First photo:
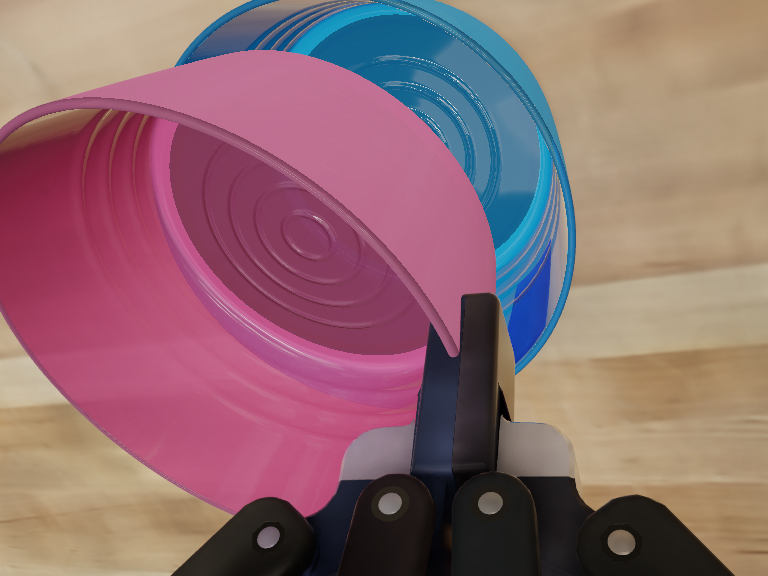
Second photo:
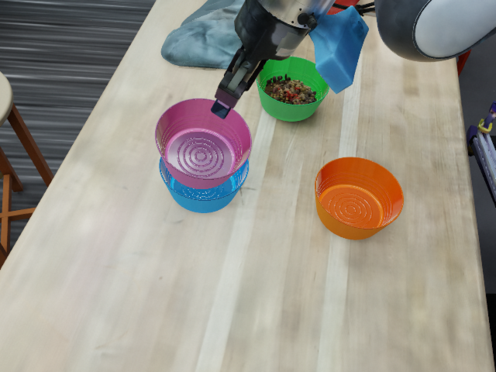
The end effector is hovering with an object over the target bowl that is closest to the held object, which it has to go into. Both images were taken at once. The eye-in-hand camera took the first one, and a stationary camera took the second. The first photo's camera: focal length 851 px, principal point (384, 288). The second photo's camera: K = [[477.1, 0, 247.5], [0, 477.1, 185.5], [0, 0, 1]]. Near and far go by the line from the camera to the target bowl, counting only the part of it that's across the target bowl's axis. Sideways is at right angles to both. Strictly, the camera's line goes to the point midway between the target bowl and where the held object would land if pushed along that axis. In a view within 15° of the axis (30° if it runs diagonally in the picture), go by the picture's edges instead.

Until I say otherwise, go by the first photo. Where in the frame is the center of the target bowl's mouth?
(348, 223)

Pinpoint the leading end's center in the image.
(315, 227)

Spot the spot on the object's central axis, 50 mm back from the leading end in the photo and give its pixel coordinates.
(206, 363)

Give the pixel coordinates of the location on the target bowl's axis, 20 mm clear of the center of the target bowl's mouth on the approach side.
(316, 259)

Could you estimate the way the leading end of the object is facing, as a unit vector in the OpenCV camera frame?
[0.40, -0.62, 0.68]

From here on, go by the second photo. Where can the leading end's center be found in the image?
(200, 158)

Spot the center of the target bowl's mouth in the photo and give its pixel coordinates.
(204, 163)

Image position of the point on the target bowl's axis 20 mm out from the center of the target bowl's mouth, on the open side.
(204, 154)

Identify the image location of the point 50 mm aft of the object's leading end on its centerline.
(204, 136)

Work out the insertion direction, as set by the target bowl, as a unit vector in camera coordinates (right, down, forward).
[-0.09, 0.61, 0.79]

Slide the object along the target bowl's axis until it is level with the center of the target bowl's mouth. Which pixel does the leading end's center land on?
(200, 164)

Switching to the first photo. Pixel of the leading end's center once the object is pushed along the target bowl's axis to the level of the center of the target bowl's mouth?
(335, 206)

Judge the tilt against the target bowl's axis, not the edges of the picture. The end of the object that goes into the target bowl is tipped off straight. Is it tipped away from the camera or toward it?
toward

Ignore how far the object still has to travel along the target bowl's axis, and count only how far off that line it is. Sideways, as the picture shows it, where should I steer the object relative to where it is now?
Further right

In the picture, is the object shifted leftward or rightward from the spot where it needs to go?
It's shifted leftward.

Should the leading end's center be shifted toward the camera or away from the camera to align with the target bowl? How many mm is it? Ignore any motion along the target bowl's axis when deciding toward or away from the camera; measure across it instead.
Away, 1.3 mm

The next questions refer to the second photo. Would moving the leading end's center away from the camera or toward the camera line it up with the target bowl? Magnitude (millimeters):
Away, 0.4 mm

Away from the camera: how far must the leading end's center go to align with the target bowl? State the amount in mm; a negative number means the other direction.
0.4
